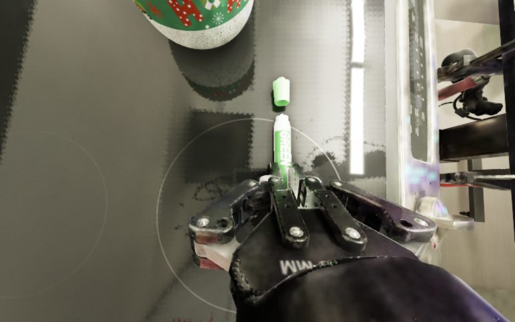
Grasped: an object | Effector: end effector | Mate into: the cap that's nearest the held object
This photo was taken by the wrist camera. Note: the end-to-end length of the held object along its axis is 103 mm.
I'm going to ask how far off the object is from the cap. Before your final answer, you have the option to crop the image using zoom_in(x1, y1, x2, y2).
zoom_in(240, 60, 340, 160)
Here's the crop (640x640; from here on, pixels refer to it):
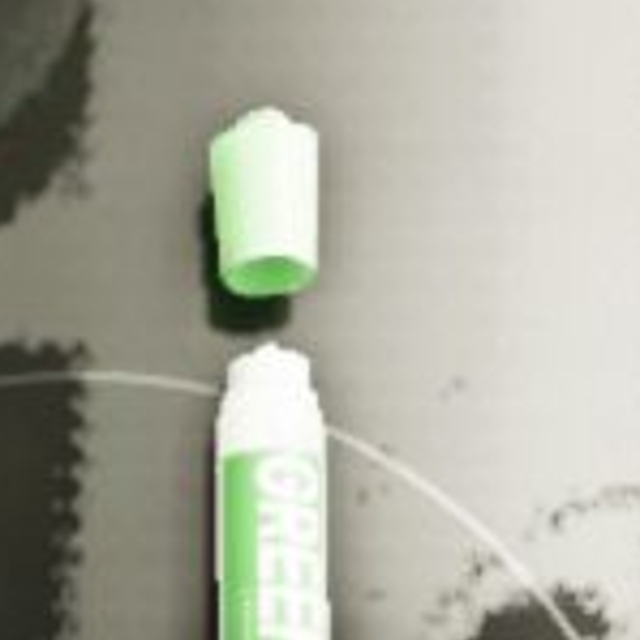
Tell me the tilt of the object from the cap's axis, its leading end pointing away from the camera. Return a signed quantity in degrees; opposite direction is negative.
+1
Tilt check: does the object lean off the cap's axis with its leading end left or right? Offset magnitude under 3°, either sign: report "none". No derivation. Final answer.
none
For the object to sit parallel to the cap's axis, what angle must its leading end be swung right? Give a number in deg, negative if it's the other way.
-1
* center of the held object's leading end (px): [268, 345]
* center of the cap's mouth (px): [267, 276]
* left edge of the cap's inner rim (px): [225, 280]
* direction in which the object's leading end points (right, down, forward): [0.00, -0.99, 0.11]
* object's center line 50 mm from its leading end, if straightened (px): [278, 630]
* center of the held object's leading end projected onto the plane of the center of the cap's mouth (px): [265, 281]
